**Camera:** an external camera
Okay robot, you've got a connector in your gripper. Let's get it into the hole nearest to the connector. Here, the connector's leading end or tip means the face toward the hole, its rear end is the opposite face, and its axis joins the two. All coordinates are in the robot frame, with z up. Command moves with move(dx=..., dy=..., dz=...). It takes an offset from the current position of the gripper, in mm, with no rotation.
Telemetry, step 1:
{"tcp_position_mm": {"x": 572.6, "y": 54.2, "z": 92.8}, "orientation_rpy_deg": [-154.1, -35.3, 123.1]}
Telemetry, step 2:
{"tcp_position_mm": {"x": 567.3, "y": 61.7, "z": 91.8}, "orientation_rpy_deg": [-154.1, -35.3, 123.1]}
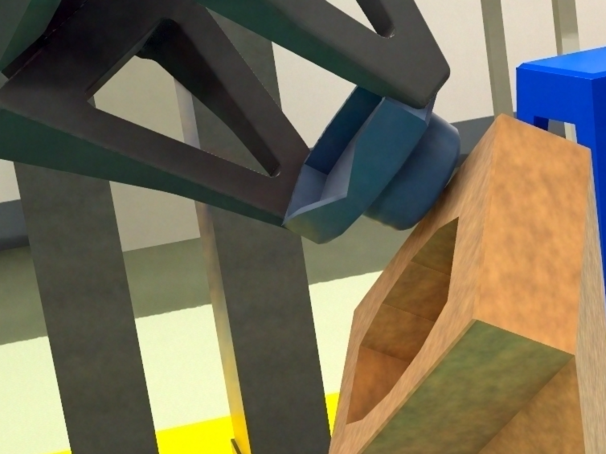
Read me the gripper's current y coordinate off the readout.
61.7
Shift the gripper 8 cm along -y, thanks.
move(dx=0.0, dy=-80.0, dz=0.0)
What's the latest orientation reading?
[-154.1, -35.3, 123.1]
